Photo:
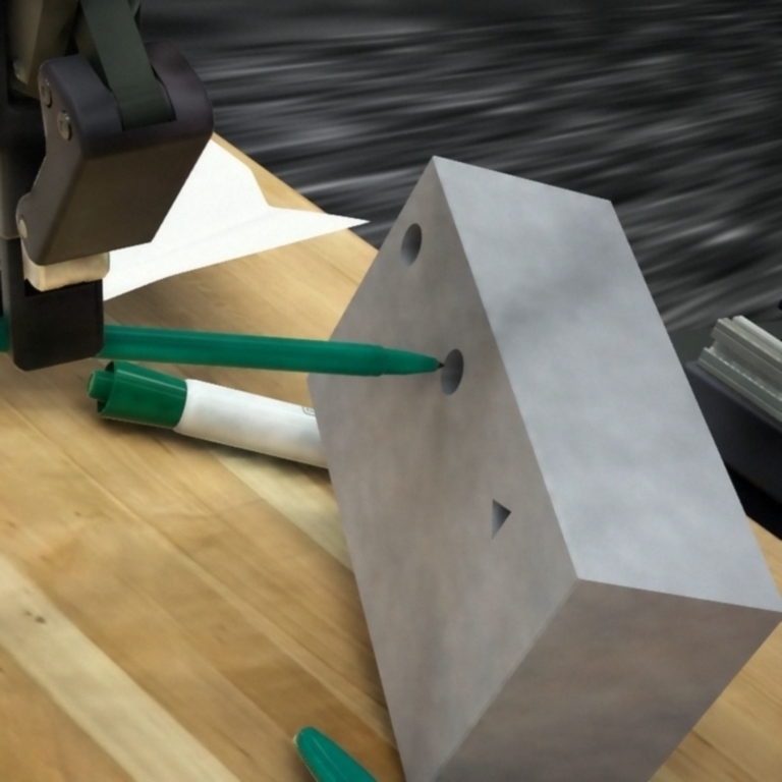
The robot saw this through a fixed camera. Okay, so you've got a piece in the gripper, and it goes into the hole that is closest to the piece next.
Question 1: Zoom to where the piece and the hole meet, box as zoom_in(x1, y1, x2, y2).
zoom_in(300, 270, 460, 430)
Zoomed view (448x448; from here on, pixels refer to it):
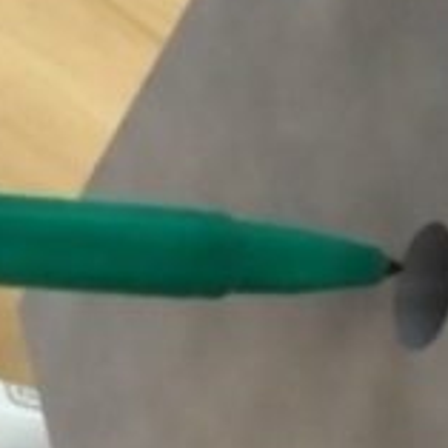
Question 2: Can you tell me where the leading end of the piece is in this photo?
x=403, y=268
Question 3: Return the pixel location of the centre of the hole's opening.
x=425, y=287
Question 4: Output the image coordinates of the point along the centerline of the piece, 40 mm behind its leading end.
x=50, y=243
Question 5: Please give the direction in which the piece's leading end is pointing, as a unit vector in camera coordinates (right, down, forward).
[0.81, 0.05, 0.59]
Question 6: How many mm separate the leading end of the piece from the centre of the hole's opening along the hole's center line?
0.2 mm
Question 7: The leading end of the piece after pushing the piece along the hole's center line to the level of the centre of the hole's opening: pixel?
x=405, y=268
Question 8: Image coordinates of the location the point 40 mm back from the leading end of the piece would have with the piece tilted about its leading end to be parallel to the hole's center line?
x=18, y=188
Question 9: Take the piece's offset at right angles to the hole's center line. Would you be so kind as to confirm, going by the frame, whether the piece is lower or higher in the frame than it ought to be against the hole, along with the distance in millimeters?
Higher, 1.3 mm
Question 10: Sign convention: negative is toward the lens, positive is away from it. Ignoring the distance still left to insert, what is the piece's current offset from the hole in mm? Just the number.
4.8
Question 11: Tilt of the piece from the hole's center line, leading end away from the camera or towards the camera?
Away
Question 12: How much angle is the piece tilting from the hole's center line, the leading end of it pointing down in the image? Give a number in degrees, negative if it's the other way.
-6
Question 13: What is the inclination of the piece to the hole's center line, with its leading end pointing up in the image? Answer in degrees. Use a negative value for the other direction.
+6
